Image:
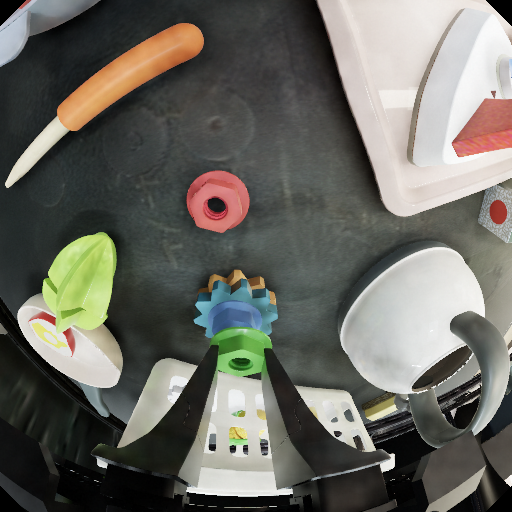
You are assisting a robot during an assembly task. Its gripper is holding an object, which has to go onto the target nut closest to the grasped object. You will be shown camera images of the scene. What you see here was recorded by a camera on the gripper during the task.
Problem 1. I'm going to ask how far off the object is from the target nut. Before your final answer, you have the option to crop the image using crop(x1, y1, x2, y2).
crop(200, 270, 300, 370)
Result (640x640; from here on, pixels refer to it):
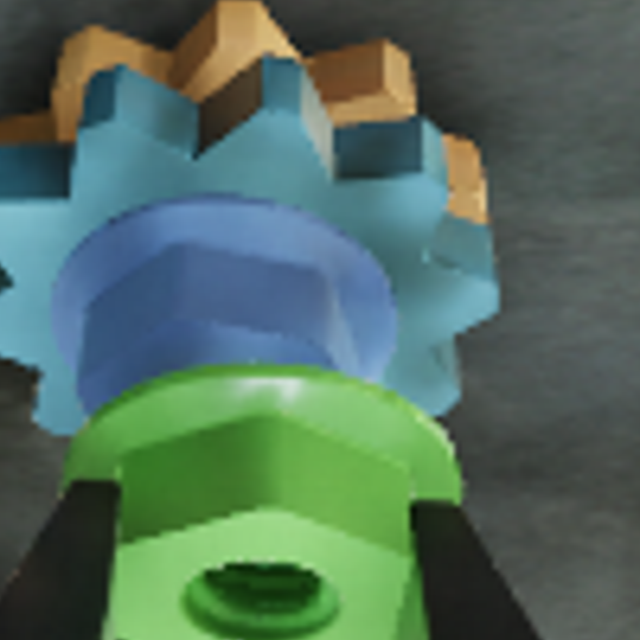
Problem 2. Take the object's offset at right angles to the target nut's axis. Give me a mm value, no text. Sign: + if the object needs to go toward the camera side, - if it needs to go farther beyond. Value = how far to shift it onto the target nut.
-3
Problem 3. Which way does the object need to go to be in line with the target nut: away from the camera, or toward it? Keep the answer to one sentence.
It needs to go away from the camera.
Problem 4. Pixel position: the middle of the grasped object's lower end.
(261, 487)
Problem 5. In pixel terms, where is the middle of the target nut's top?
(219, 415)
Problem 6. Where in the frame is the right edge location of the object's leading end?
(459, 490)
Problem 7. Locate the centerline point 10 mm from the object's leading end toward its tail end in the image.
(260, 582)
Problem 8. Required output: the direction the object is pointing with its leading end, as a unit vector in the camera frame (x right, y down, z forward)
[-0.04, -0.52, 0.85]
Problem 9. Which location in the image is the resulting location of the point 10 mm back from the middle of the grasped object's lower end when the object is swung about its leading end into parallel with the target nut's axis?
(259, 582)
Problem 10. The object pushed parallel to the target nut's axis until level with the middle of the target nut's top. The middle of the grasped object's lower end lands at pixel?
(263, 396)
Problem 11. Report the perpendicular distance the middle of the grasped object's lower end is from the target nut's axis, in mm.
5
